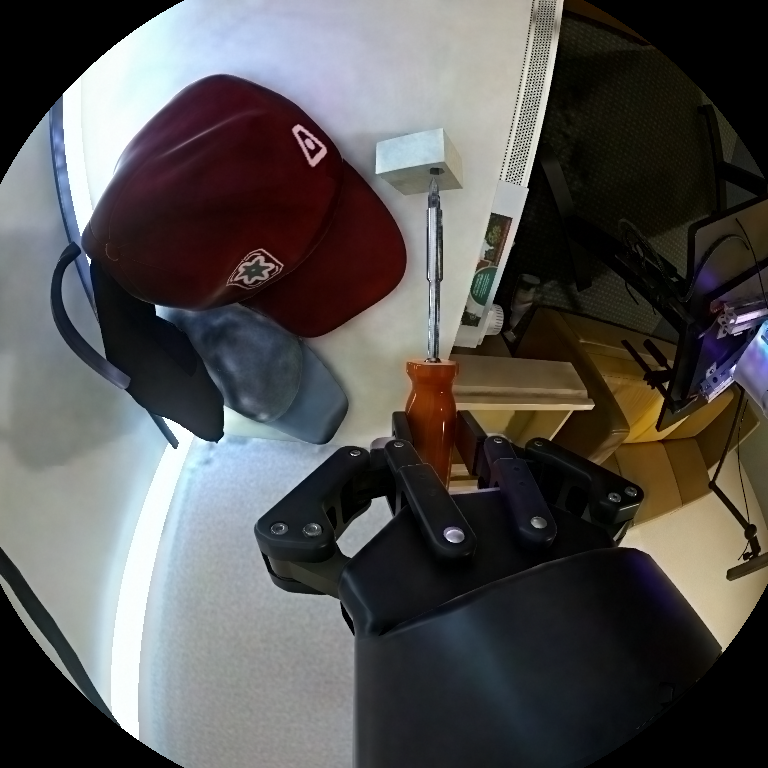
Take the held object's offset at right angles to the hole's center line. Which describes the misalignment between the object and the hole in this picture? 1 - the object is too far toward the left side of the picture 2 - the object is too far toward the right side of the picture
1
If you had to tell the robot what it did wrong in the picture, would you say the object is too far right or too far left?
I'd say it's too far left.
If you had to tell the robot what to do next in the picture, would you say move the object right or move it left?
I'd say move it right.
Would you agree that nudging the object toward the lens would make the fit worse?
No
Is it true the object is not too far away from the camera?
No
